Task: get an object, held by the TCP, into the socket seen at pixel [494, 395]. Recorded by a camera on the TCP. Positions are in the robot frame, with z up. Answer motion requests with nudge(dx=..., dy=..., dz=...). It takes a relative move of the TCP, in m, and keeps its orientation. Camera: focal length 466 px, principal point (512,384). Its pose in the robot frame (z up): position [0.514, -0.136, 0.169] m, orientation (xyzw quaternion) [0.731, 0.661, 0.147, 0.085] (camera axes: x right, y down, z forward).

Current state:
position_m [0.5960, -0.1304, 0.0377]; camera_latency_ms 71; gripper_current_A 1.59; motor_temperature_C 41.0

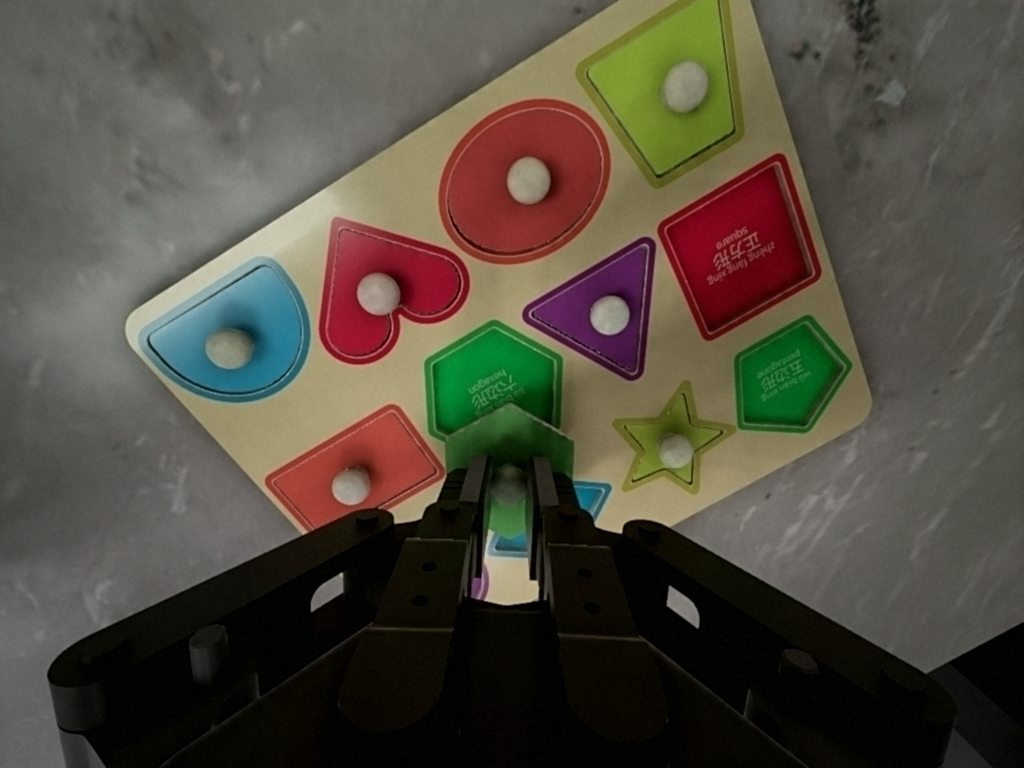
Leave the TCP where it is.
nudge(dx=0.0000, dy=0.0000, dz=0.0000)
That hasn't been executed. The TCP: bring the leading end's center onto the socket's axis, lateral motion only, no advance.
nudge(dx=-0.0218, dy=-0.0018, dz=0.0000)
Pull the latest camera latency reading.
71 ms
